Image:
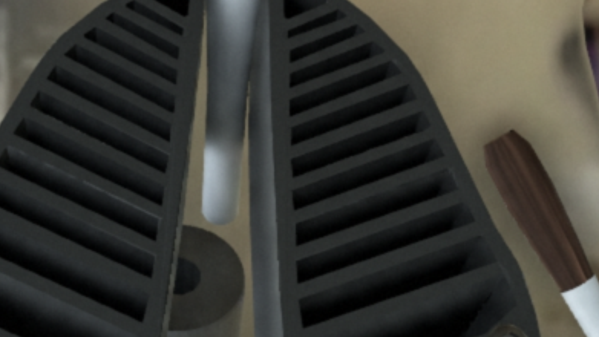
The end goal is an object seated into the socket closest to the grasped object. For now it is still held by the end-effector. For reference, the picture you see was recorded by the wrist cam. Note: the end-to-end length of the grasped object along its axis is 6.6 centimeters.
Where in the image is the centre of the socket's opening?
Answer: (177, 276)

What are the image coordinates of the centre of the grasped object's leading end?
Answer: (220, 211)

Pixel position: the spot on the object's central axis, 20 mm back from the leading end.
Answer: (226, 105)

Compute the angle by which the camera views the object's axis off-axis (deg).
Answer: 36.9

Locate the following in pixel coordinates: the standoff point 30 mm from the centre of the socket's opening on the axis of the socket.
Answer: (182, 99)

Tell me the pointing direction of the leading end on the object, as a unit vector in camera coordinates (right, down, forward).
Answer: [-0.06, 0.66, 0.75]

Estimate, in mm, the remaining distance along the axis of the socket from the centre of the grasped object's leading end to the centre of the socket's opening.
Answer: 2.6 mm

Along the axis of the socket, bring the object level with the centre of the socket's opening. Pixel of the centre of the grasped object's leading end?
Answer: (219, 224)

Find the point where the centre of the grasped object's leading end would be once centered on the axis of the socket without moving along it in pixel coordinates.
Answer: (177, 262)

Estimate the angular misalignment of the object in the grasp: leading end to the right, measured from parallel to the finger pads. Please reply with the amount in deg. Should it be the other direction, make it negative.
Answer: 0.4

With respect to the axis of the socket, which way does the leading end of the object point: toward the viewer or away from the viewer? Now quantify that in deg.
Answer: 4.0° away

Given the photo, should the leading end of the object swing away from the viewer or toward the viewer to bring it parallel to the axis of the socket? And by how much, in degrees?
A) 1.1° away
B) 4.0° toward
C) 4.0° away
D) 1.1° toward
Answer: B

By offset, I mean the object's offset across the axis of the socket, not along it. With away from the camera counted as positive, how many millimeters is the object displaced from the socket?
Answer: 8.4 mm
